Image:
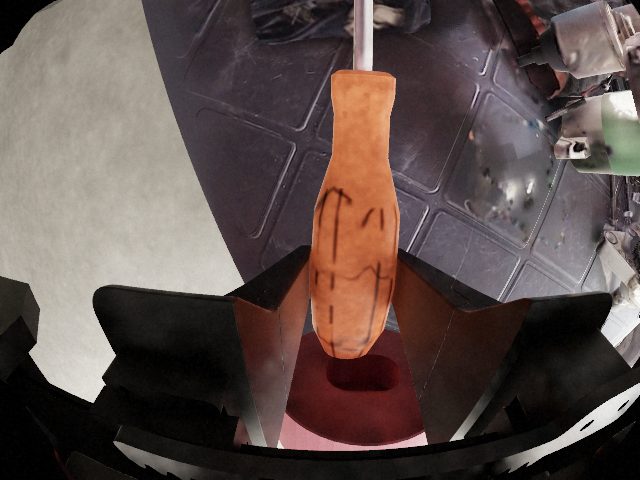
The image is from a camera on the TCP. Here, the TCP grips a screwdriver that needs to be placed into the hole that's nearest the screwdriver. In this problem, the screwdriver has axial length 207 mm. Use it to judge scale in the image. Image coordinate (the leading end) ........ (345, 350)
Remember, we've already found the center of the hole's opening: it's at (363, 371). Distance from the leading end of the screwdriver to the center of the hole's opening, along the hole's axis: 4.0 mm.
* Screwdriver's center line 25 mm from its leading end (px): (349, 307)
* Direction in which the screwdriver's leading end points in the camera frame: [-0.01, 0.91, 0.42]
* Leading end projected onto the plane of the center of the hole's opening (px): (344, 357)
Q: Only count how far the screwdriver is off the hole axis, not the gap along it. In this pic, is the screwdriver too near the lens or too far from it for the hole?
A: Too far
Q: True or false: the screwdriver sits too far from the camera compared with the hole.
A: True
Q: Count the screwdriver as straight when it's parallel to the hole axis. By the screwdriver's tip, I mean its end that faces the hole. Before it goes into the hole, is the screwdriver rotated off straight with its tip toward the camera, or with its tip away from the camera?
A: It's rotated with its tip away from the camera.
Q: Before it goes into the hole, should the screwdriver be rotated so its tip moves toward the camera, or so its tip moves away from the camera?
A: It should be rotated so its tip moves toward the camera.
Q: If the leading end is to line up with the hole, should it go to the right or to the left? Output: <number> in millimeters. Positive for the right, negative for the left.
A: 8.9
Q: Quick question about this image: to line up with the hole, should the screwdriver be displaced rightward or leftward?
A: It should be displaced rightward.
